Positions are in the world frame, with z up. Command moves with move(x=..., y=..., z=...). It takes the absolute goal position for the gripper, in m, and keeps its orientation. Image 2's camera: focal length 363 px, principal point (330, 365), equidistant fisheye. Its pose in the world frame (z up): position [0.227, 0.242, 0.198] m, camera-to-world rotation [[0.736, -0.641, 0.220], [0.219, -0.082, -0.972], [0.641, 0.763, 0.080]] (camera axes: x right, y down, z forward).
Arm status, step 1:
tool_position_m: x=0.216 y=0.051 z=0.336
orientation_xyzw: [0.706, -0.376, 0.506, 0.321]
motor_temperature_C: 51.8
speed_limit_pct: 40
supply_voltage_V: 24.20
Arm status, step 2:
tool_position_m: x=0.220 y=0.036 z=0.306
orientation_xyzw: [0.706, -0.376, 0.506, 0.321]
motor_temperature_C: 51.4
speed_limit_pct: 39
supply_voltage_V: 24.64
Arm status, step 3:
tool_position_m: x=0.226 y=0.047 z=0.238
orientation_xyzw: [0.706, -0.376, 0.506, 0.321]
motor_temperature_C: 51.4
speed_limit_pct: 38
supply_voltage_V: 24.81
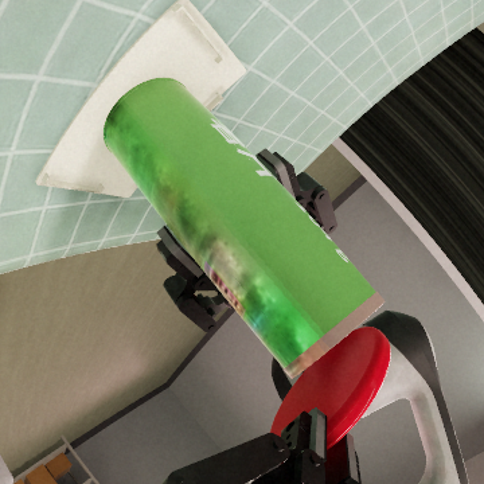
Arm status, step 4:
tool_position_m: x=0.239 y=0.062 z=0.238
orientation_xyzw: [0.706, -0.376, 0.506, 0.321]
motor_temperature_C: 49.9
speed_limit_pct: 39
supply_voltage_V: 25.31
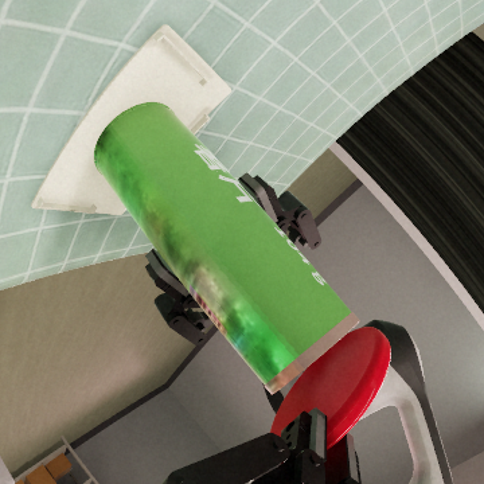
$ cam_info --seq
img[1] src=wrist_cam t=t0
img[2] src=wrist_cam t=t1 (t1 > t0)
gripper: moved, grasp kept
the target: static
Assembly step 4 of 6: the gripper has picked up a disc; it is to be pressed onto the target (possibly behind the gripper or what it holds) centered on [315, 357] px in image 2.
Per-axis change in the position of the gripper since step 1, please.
x=0.023 y=0.011 z=-0.098
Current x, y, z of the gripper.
x=0.239 y=0.062 z=0.238
